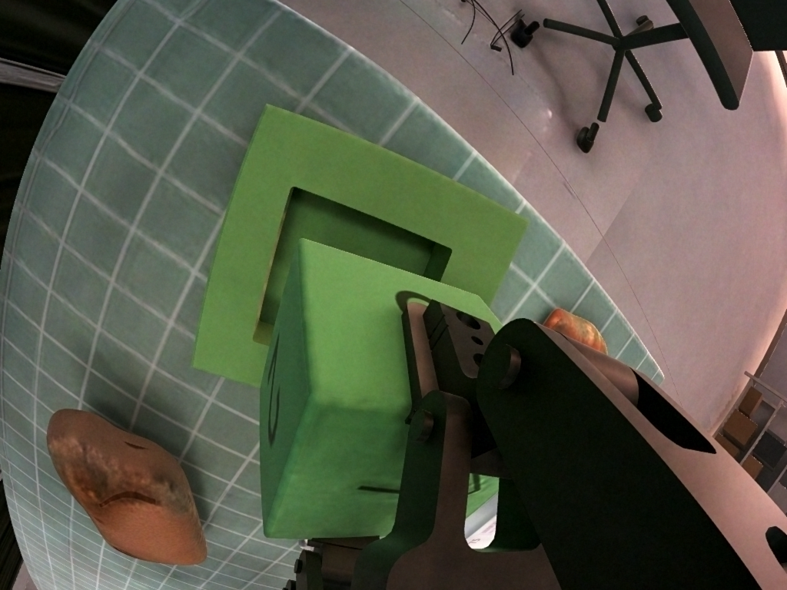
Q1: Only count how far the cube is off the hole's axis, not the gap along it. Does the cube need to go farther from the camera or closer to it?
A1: Closer to the camera, by 10 mm.
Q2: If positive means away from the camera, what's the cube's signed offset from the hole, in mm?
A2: +10 mm
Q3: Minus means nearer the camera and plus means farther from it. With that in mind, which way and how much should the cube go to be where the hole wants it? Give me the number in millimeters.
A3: -10 mm
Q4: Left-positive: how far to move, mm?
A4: 1 mm
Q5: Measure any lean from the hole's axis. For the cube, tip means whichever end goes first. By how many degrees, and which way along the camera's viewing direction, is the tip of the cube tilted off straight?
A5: 13° toward the camera
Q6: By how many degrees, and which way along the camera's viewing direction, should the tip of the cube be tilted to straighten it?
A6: 13° away from the camera
